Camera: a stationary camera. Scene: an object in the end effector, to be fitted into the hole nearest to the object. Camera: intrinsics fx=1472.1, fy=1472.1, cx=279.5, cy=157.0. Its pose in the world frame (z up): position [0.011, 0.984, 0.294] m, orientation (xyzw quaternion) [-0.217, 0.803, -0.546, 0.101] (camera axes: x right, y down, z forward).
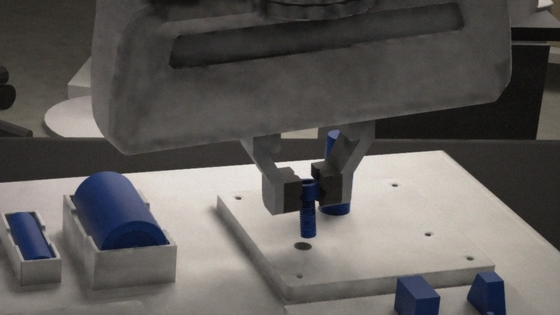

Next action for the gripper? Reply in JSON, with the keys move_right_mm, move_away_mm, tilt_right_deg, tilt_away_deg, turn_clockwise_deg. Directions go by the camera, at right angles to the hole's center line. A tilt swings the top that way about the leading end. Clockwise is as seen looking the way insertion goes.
{"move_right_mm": -2.4, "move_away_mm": -2.3, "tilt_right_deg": 7, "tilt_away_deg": -5, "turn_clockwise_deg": 0}
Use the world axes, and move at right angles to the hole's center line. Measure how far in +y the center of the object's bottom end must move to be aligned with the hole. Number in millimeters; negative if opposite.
+3.1
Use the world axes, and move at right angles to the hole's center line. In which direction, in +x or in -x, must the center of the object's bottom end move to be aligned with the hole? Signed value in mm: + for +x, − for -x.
+1.2
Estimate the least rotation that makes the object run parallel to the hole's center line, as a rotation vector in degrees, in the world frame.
[-2, -8, 0]
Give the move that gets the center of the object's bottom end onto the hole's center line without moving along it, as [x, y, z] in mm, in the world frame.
[1.2, 3.1, 0.0]
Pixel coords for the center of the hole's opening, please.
(302, 246)
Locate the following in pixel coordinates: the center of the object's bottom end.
(308, 235)
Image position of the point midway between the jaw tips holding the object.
(306, 206)
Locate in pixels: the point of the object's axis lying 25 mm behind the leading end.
(306, 187)
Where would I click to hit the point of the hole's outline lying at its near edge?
(302, 249)
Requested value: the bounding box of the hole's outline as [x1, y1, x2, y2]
[293, 242, 311, 250]
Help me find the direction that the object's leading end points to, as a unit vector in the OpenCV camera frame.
[0.04, 0.95, 0.30]
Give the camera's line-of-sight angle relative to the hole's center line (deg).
64°
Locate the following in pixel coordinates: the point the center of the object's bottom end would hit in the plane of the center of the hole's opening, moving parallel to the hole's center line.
(307, 244)
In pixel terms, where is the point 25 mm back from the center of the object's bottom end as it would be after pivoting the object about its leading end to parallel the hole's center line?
(312, 189)
